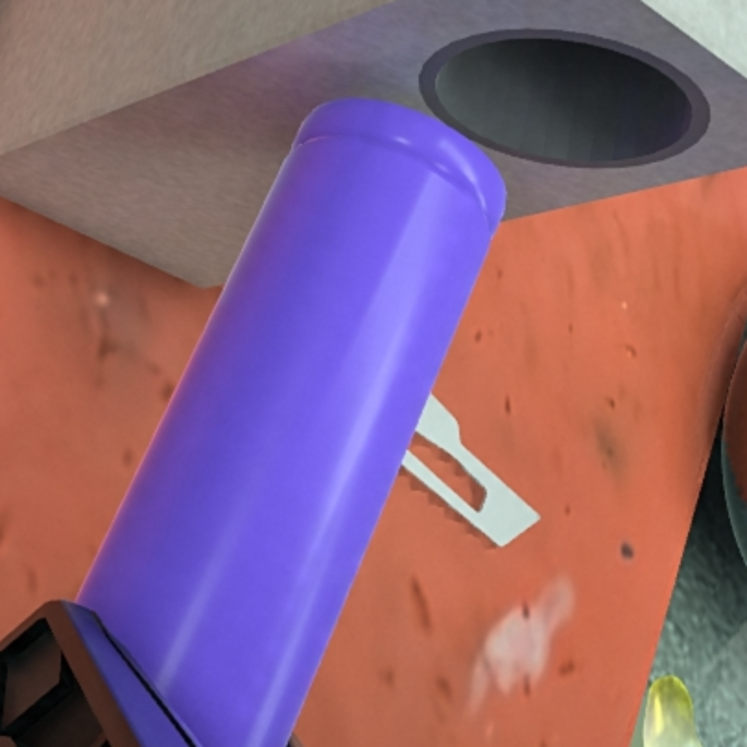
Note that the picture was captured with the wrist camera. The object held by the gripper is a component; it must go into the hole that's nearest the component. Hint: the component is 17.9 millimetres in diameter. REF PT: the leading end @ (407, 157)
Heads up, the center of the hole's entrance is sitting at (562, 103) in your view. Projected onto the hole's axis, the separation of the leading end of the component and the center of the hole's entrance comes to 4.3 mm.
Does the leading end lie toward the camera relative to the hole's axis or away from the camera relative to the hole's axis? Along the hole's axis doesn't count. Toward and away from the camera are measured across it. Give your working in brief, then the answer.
Leading end at (407, 157), hole at (562, 103)
Gap along the axis ≈ 4.3 mm
Pushed straight in, it lands at (416, 110)
Its miss has a component of 31.9 px away from the camera
Scale that way ≈ 5.57 px/mm
Offset = 31.9 / 5.57 = 5.7 mm
Final answer: away

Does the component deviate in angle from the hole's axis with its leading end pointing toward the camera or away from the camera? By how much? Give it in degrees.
away, 5 deg

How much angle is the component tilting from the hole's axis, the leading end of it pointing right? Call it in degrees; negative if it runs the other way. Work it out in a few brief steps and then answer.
Leading end at (407, 157)
30 mm back along its center line: (264, 480)
If it were straight, that would be at (336, 511)
The difference has a component of 74.0 px left
At about 13.18 px/mm, that's 74.0 / 13.18 = 5.6 mm
Its back end leans asin(5.6 / 30) = 11° that way, so its leading end points right
Final answer: 11
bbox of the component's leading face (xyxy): [306, 89, 510, 219]
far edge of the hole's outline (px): (547, 157)
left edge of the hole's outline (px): (435, 81)
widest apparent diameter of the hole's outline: 259 px
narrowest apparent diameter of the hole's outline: 118 px
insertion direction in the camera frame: [0.20, -0.93, 0.31]
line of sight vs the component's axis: 62 deg
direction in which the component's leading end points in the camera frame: [0.38, -0.85, 0.38]
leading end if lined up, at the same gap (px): (553, 152)
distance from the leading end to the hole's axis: 12.8 mm
